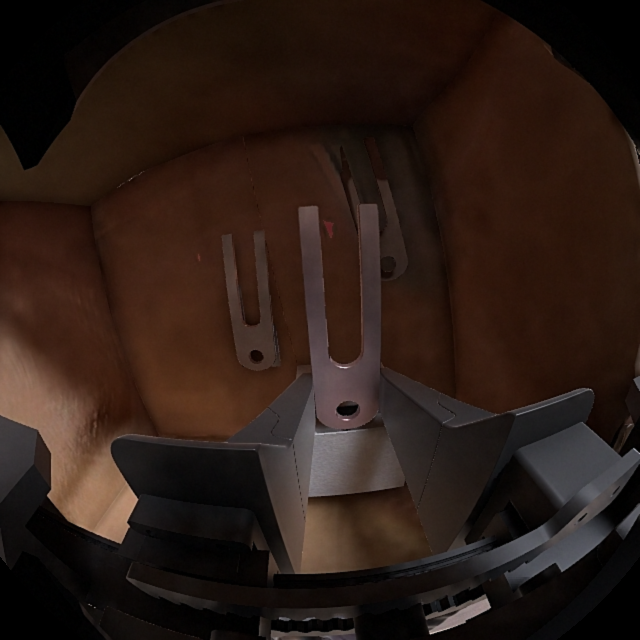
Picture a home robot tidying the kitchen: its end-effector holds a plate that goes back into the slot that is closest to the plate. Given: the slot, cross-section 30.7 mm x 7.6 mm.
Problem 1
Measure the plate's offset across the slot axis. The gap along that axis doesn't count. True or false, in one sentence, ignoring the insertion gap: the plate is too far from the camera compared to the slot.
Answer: False, it is not too far from the camera.
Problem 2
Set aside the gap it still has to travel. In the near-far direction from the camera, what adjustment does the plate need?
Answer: Move it farther from the camera.
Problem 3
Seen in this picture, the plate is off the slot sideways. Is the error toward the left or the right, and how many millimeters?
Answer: Toward the right, 2 mm
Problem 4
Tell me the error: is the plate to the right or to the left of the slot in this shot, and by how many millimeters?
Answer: To the right, 2 millimeters
